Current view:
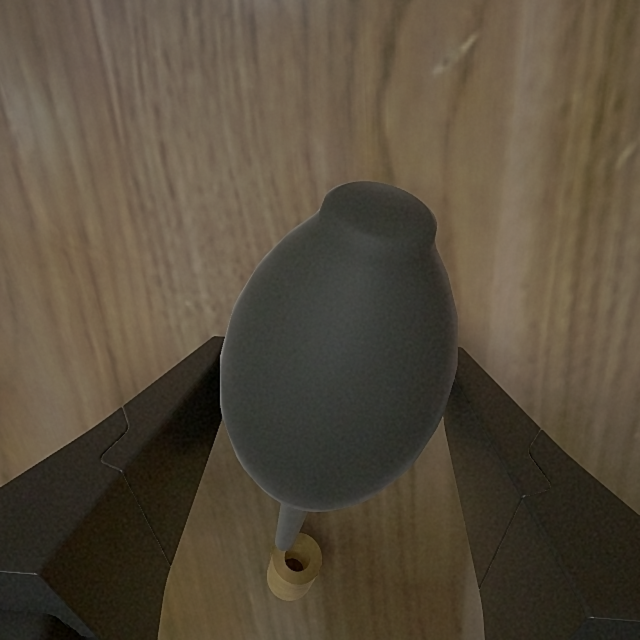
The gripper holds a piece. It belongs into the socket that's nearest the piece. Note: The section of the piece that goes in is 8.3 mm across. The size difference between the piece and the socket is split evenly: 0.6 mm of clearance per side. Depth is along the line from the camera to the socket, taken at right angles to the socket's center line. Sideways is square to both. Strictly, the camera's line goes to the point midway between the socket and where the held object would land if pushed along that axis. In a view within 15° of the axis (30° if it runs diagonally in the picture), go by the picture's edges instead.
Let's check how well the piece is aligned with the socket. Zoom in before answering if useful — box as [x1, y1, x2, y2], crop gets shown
[220, 480, 320, 580]
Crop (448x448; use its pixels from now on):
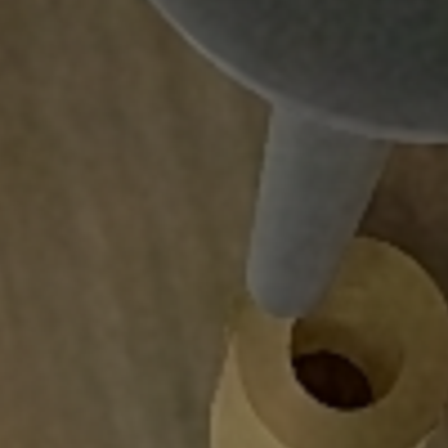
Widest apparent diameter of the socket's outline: 124 px
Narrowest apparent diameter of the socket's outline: 116 px
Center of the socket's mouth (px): (347, 348)
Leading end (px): (287, 282)
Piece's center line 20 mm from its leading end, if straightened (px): (316, 197)
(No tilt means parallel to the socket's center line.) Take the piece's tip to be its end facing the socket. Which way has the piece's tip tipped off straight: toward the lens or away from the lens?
Toward the lens, by 8°.
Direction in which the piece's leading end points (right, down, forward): [-0.17, 0.73, 0.66]
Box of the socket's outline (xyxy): [288, 286, 405, 411]
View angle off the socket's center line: 17°
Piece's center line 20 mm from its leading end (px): (322, 156)
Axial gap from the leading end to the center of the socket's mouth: 11.7 mm
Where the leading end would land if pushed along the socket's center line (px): (272, 327)
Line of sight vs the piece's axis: 26°
